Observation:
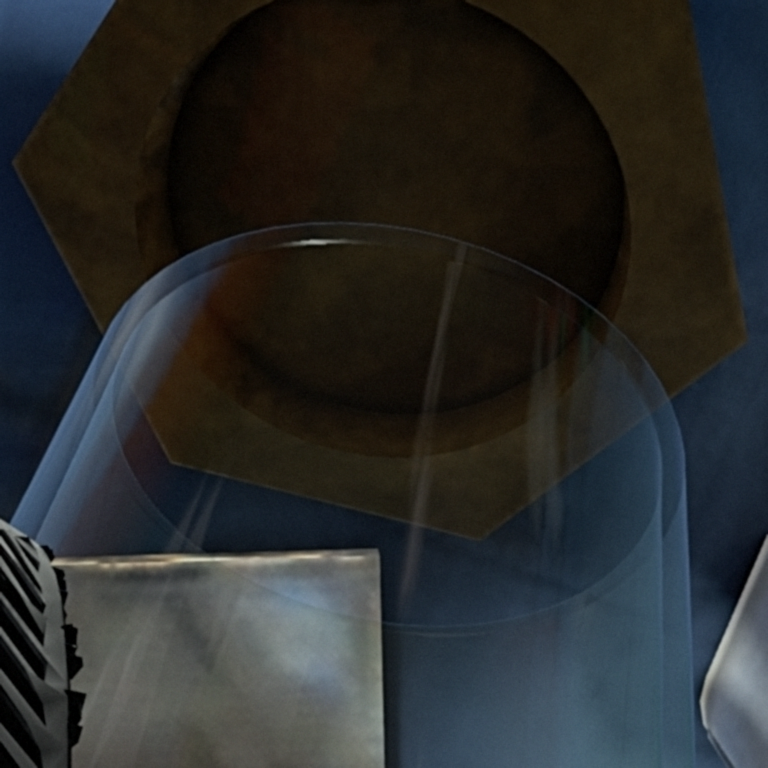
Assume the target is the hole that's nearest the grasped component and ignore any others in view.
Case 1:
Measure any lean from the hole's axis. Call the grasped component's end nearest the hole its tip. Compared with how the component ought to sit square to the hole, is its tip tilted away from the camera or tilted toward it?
Toward it
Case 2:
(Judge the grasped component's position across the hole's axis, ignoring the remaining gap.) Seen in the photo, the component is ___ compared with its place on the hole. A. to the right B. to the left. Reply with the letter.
A
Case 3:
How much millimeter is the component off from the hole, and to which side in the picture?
10 mm to the right
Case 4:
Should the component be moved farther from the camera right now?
No
